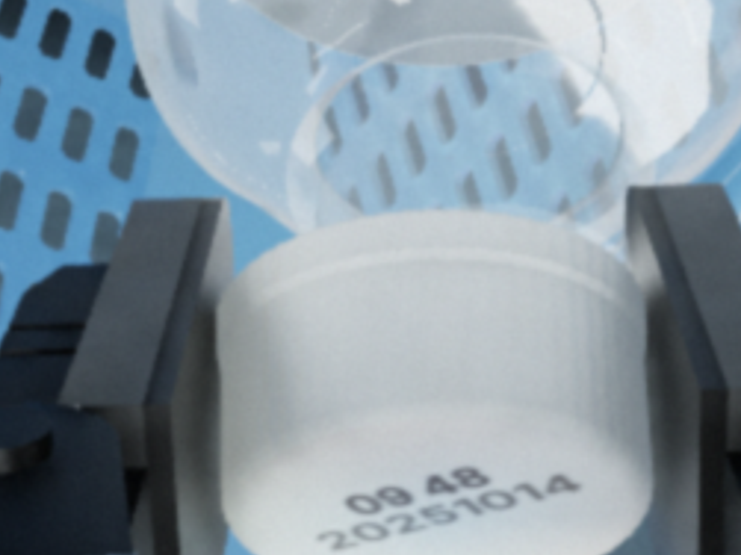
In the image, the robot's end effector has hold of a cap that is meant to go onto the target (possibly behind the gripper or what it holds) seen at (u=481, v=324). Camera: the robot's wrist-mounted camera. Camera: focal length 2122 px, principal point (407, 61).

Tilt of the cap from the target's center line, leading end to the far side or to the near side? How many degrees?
15° to the near side

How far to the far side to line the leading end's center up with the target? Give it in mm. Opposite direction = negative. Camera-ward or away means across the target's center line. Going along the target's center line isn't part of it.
7

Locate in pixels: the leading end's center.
(430, 322)

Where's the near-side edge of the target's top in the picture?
(475, 201)

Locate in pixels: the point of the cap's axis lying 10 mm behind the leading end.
(435, 451)

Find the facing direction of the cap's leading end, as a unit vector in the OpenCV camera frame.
[-0.03, -0.81, 0.59]

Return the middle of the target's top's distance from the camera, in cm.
16.0 cm

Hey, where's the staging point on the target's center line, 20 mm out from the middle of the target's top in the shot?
(497, 539)

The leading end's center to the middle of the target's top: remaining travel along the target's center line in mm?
6 mm

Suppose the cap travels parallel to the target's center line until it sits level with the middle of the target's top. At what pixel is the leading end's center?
(427, 265)

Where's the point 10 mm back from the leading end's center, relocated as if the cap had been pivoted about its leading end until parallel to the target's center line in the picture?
(435, 429)
